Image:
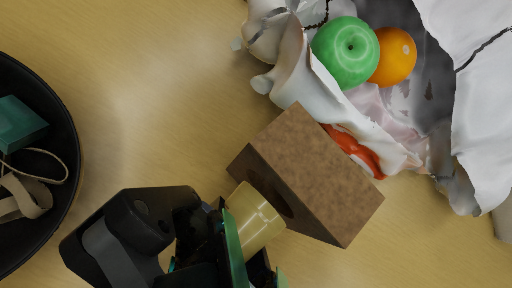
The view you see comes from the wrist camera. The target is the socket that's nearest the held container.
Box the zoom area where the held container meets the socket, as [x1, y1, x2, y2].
[240, 150, 340, 250]
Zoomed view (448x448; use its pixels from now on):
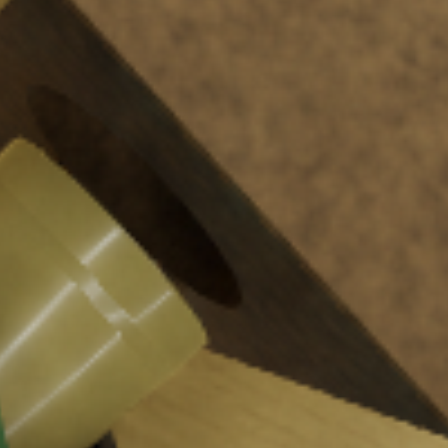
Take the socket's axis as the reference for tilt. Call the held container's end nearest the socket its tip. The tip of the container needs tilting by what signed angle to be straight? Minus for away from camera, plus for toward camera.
-3°
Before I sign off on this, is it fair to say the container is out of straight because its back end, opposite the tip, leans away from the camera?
Yes
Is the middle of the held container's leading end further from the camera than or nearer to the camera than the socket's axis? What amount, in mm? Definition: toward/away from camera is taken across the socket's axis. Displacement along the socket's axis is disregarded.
Unclear from this view: somewhere between 11.0 mm nearer and 5.0 mm further. I'd look again from closer, or from another side.
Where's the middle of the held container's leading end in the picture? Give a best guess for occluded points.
(108, 238)
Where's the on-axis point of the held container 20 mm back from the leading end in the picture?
(20, 326)
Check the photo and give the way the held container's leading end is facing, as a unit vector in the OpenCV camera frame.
[0.72, -0.65, 0.24]
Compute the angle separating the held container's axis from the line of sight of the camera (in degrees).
84°
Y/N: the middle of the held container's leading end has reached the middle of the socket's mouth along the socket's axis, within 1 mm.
No
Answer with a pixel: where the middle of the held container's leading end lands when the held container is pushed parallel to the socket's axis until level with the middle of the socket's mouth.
(142, 204)
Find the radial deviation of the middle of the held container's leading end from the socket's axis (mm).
4.6 mm
